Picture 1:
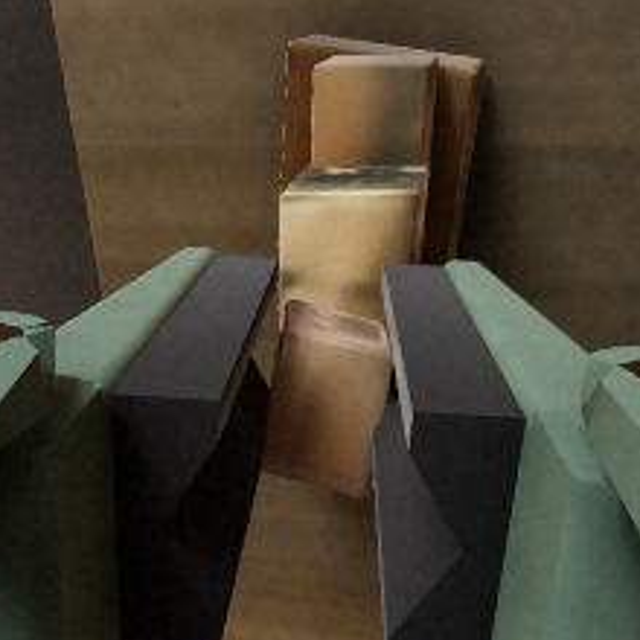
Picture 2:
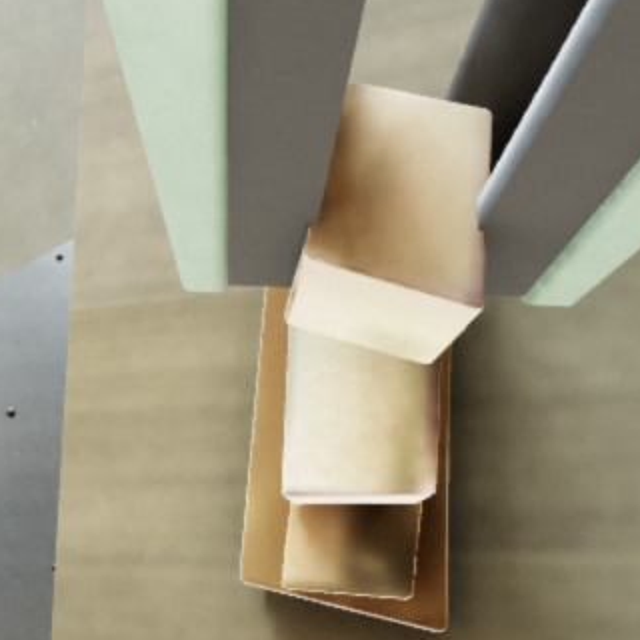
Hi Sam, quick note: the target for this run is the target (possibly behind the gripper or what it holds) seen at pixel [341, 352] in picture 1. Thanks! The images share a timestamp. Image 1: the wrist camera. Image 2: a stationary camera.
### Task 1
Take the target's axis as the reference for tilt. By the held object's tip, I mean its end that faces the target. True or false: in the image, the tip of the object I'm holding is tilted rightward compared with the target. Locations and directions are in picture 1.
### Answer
False
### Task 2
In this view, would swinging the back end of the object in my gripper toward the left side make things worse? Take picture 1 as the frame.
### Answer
No
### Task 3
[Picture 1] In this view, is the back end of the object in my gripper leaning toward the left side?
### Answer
No
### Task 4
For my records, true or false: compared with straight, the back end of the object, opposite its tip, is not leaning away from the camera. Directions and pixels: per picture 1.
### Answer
True
